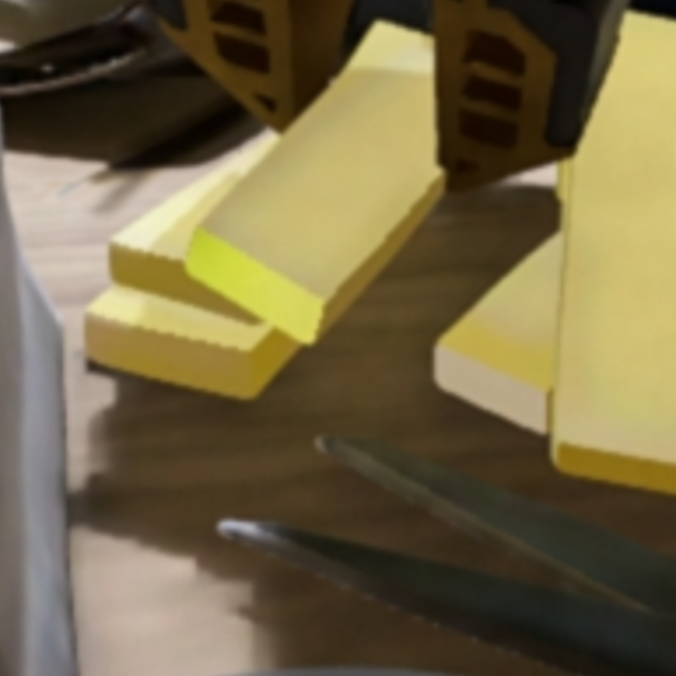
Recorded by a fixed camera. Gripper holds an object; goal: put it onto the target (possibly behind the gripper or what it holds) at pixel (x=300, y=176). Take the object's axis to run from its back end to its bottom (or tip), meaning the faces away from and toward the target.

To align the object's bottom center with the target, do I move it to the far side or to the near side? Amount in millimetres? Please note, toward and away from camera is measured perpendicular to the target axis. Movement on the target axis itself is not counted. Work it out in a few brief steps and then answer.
Bottom at (356, 184), target at (300, 176)
Gap along the axis ≈ 7.3 mm
Pushed straight on, it lands at (355, 220)
Its miss has a component of 43.8 px to the near side
Scale that way ≈ 2.38 px/mm
Offset = 43.8 / 2.38 = 18.4 mm
Final answer: far side, 18.4 mm
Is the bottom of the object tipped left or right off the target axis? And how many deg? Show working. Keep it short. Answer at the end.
Bottom at (356, 184)
10 mm back along its center line: (366, 137)
If it were straight, that would be at (358, 134)
The difference has a component of 7.7 px right
At about 5.5 px/mm, that's 7.7 / 5.5 = 1.4 mm
Its back end leans asin(1.4 / 10) = 8° that way, so its bottom points left
Final answer: left, 8°
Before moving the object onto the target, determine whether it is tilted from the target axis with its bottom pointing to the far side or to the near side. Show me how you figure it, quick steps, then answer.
If it were straight, the object would be seen about 64° from end-on
It's seen about 59° from end-on
Its back end leans 64 - 59 = 5° to the near side, so its bottom points to the far side
Final answer: far side
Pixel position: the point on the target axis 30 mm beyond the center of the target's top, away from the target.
(305, 31)
